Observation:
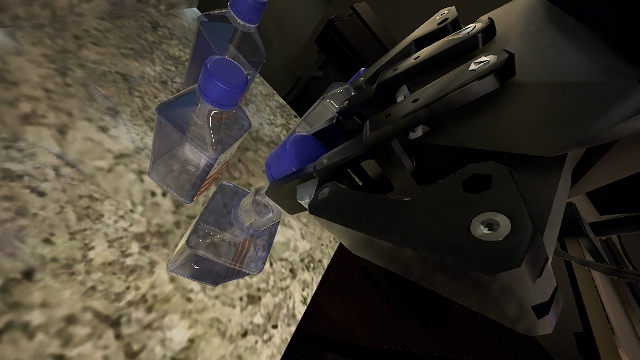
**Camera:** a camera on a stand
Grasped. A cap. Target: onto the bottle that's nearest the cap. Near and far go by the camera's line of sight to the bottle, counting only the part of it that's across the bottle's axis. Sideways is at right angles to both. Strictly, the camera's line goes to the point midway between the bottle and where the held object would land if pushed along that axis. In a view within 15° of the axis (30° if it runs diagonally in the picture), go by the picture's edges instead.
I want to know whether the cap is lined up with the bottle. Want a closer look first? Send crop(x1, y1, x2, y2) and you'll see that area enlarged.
crop(210, 140, 330, 260)
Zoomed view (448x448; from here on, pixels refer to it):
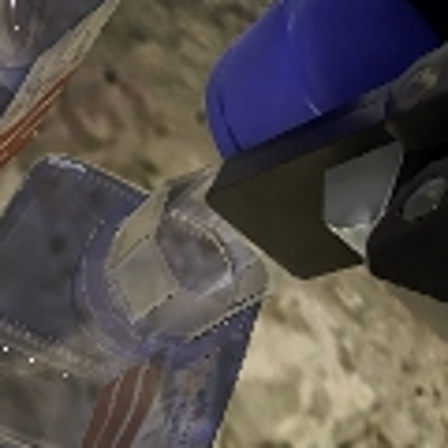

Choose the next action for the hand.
Shift the cap 0.66 cm down in the image and 1.20 cm closer to the camera. Then slide it straight on.

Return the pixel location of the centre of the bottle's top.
(222, 237)

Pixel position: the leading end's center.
(297, 122)

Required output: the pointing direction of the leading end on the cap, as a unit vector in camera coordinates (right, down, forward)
[-0.61, 0.39, 0.69]

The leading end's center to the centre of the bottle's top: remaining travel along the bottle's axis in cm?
1.94 cm

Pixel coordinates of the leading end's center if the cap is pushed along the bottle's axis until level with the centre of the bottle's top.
(243, 169)

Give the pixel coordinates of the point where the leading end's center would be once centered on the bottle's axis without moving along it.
(277, 194)
